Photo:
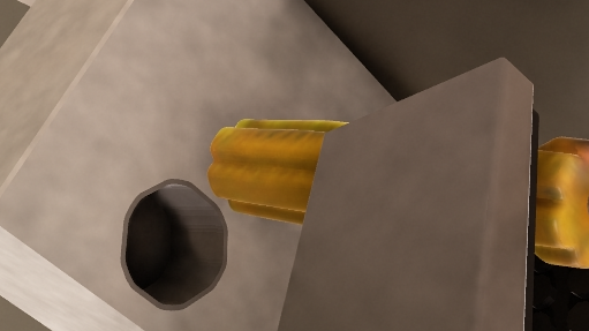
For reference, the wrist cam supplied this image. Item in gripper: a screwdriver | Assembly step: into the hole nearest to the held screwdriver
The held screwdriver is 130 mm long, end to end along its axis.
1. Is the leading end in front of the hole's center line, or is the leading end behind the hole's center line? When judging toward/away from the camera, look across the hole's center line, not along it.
In front

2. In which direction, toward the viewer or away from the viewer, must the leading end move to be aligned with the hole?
Away

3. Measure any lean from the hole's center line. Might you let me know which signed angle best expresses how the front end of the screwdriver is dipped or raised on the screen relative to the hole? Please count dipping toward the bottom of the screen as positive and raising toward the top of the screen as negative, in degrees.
-5°

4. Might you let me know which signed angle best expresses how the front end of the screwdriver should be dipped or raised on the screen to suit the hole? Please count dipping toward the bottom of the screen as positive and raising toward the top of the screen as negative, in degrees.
+5°

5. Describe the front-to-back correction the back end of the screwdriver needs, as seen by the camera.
Leaning away from the camera
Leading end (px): (239, 163)
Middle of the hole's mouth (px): (177, 242)
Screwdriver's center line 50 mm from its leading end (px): (530, 193)
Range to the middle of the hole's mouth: 15.4 cm
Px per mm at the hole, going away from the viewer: 5.6
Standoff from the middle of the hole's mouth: 19.3 mm
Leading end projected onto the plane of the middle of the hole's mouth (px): (159, 167)
